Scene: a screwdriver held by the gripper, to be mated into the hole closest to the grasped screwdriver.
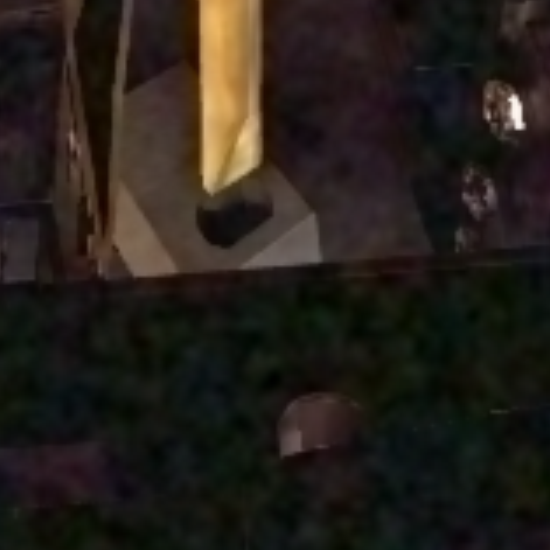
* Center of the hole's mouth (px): x=234, y=210
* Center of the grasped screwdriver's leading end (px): x=231, y=175
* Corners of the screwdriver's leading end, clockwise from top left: x=201, y=185, x=251, y=153, x=261, y=166, x=211, y=198
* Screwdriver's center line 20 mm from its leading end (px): x=231, y=100

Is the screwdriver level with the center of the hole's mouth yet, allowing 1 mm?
Yes
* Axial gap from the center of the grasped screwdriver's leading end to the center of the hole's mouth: 0.8 mm
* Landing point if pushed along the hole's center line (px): x=232, y=178

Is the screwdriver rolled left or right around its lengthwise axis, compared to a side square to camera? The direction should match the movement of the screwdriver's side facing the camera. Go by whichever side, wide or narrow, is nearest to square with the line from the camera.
Right

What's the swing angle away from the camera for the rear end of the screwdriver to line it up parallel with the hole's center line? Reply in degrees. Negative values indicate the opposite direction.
1.4

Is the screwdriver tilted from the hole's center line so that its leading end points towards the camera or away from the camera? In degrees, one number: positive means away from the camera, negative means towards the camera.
1.4

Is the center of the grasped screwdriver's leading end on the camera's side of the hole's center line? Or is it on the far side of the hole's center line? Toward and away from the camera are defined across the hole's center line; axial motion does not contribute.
Far side

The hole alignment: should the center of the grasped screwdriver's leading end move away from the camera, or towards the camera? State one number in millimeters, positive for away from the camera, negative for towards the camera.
-6.7

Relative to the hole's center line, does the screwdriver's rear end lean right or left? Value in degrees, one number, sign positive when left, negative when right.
-5.8

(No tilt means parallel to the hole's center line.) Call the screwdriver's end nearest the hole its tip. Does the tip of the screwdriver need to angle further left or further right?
Further right
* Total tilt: 6.0 degrees
